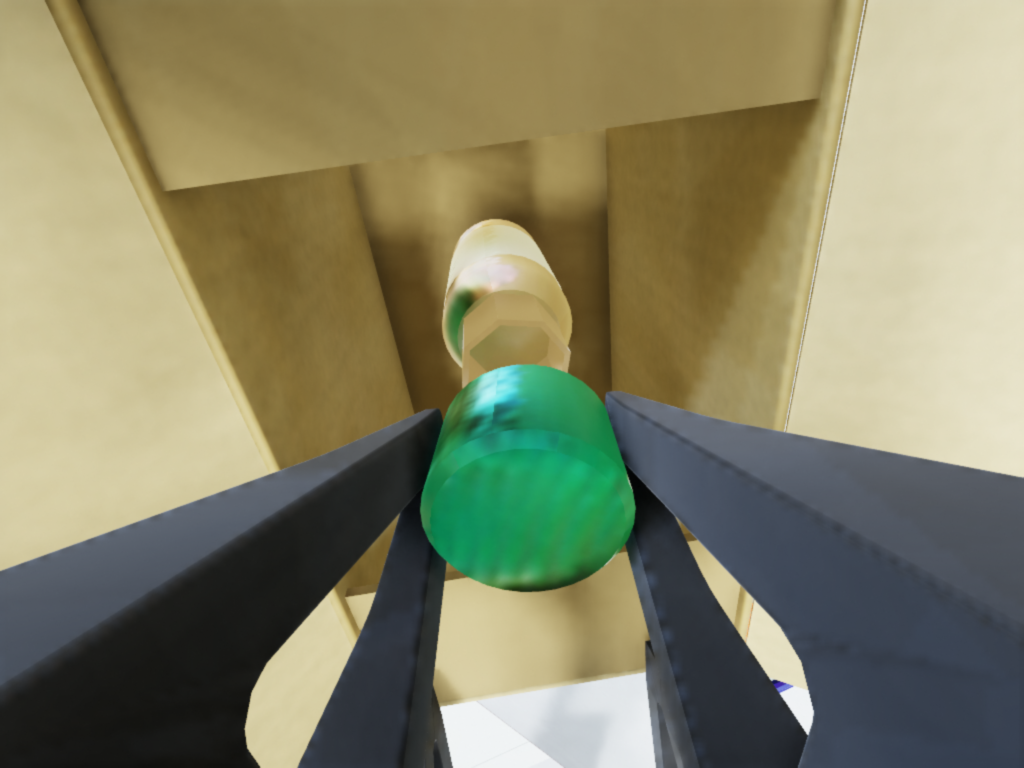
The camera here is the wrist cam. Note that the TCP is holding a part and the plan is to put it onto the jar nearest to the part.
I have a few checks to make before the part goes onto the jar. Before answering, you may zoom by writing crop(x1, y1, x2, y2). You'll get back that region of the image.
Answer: crop(310, 250, 650, 590)
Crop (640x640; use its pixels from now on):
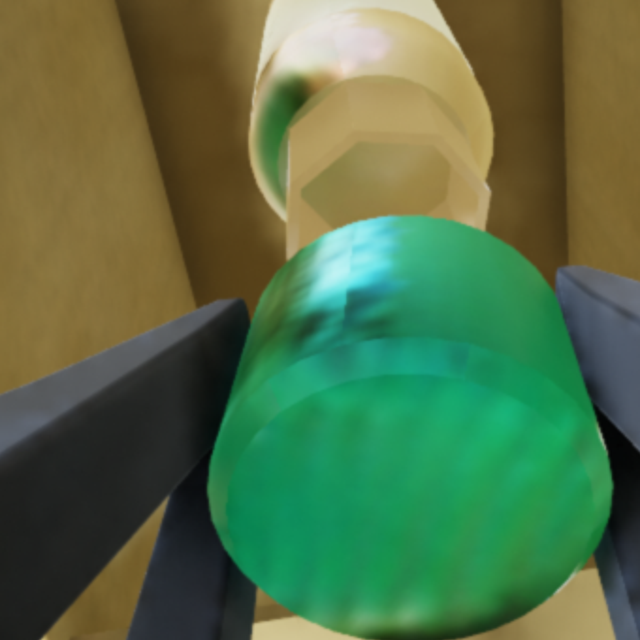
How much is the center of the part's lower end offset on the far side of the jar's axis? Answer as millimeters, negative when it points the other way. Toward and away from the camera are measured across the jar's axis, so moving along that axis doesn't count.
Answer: +2
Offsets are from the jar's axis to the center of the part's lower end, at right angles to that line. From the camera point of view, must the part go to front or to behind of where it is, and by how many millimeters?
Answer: To front, 2 mm
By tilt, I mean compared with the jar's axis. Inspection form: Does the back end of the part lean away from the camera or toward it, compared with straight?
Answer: The back end leans 2° toward the camera.
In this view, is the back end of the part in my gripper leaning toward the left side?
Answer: Yes
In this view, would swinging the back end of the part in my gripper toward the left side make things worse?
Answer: Yes
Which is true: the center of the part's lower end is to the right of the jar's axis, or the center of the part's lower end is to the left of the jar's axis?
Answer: left
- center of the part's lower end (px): [408, 356]
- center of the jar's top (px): [387, 226]
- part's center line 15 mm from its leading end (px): [412, 454]
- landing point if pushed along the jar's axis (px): [384, 239]
